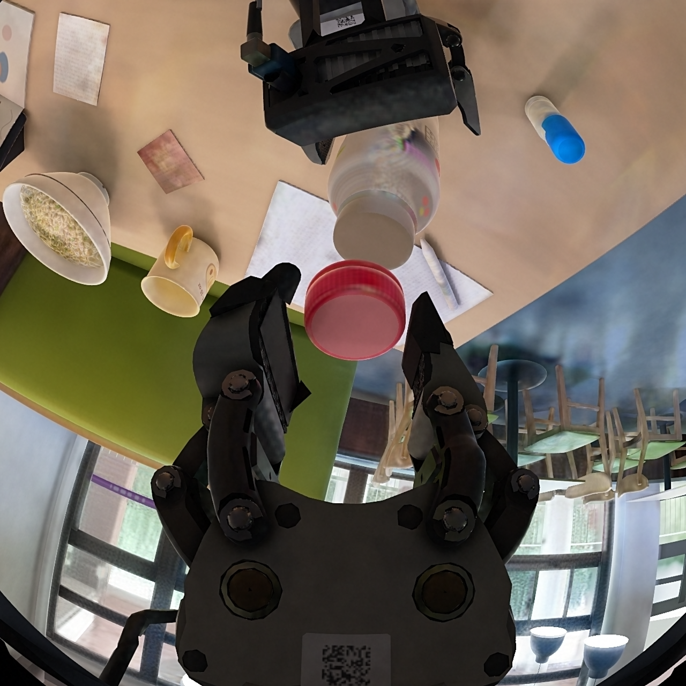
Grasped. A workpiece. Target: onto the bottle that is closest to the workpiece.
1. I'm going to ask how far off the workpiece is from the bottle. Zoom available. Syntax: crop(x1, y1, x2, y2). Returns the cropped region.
crop(250, 140, 470, 360)
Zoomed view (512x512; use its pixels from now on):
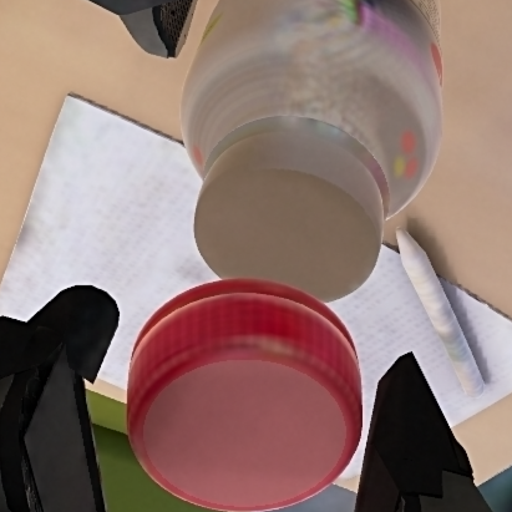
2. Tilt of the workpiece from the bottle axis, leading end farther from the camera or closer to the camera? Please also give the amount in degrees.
15.2° farther
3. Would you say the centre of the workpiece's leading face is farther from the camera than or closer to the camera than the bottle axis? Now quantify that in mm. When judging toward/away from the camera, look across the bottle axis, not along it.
6.0 mm farther
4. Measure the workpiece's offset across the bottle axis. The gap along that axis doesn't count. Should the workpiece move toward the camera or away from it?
toward
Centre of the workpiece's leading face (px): x=244, y=372
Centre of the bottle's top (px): x=285, y=243
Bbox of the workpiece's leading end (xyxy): [131, 276, 357, 453]
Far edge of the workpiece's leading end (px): x=231, y=453
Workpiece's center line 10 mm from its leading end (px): x=244, y=409
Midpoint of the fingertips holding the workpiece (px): x=243, y=388
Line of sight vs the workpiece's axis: 38.9°
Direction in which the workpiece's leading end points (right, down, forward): [0.02, -0.72, 0.69]
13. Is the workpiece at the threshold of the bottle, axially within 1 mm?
No
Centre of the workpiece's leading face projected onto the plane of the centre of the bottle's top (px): x=269, y=261
